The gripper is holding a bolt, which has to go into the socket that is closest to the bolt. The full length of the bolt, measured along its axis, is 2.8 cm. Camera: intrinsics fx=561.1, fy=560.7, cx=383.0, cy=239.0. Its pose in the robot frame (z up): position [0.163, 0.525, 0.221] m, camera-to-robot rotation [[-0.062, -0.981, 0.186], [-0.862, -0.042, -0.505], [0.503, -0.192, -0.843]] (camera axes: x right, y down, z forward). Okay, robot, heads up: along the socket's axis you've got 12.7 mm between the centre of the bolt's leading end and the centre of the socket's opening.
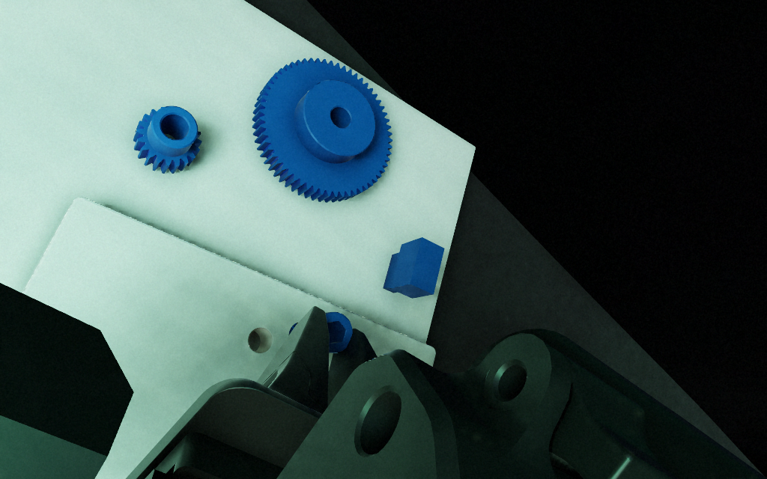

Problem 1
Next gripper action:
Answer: Shift the bolt 9.8 mm nearer to the camera. Then guide it straight in.
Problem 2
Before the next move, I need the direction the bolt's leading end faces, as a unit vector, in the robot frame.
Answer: [0.03, 0.02, -1.00]
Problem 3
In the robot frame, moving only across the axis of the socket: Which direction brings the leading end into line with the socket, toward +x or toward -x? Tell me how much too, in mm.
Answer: 1.2 mm -x
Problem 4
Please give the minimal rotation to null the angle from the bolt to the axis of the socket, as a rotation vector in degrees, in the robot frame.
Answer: [-1, 2, 0]
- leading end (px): (299, 334)
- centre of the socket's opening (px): (260, 340)
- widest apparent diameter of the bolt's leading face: 23 px
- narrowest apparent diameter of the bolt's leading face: 21 px
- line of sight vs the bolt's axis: 23°
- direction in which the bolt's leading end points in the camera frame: [-0.52, 0.16, 0.84]
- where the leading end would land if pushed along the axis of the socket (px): (286, 335)
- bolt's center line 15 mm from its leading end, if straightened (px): (316, 331)
